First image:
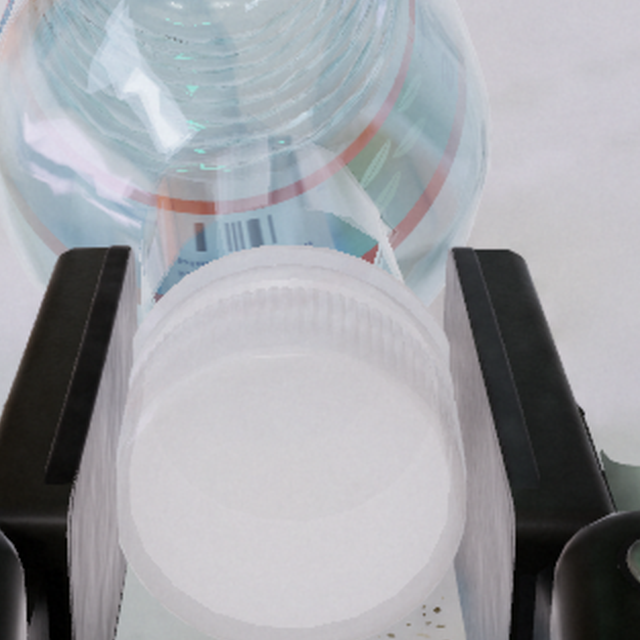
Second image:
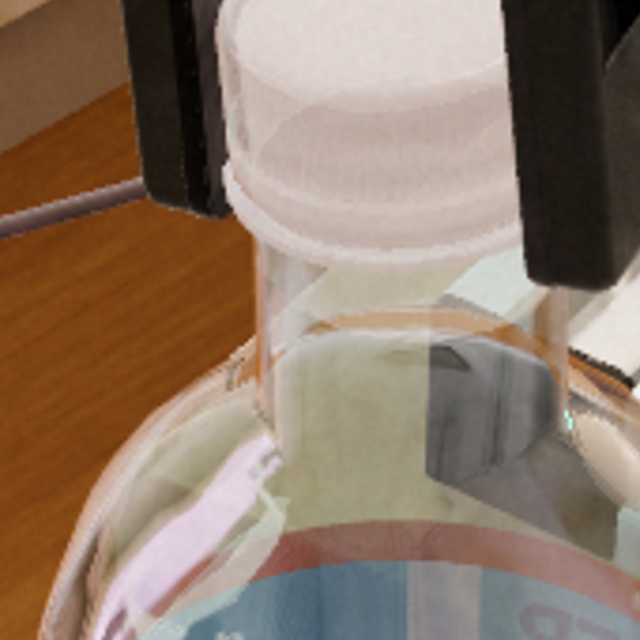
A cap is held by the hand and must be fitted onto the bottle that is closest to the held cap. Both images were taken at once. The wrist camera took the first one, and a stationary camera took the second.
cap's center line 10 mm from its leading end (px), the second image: [399, 54]
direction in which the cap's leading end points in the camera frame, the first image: [0.02, -0.27, 0.96]
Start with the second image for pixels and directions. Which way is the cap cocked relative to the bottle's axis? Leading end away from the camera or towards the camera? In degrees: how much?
towards, 3°
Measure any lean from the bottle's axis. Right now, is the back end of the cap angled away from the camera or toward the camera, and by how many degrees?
Away from the camera, 3 degrees
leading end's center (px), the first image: [290, 398]
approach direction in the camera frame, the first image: [-0.10, -0.28, 0.96]
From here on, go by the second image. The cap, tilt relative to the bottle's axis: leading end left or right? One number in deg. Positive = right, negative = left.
6
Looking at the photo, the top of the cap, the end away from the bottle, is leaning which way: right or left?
left
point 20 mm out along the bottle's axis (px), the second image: [419, 31]
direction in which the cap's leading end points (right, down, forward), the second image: [0.07, 0.81, 0.58]
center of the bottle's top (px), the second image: [414, 240]
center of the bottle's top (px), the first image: [277, 330]
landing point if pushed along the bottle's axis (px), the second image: [409, 252]
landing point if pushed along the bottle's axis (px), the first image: [279, 345]
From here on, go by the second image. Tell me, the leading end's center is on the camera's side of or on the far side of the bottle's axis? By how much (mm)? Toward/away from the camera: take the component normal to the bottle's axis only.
camera's side, 1 mm
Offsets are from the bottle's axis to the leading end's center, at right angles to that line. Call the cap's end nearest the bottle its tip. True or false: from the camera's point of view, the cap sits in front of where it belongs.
True
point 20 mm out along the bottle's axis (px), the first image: [304, 464]
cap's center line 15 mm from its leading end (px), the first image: [288, 510]
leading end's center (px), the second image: [411, 164]
